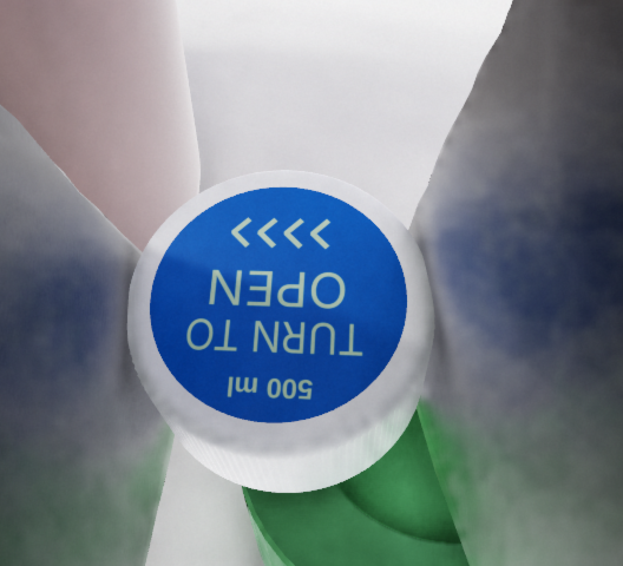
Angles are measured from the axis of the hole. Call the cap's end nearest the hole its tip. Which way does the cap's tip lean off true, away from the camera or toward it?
Away

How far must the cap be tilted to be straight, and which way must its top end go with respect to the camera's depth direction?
21 degrees, top end away from the camera

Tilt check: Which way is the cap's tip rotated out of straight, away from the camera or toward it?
The tip is rotated 21° away from the camera.

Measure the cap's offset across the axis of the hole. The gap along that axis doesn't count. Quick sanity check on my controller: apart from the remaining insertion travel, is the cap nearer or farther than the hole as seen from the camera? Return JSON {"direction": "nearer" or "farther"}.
{"direction": "nearer"}

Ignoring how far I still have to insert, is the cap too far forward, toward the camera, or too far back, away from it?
It's too far forward.

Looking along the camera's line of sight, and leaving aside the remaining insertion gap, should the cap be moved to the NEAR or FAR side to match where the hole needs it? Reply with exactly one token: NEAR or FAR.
FAR

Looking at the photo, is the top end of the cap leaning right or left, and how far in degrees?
Right, 3°

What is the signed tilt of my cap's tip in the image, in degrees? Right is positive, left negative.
-3°

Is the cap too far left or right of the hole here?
left

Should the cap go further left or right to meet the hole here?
right
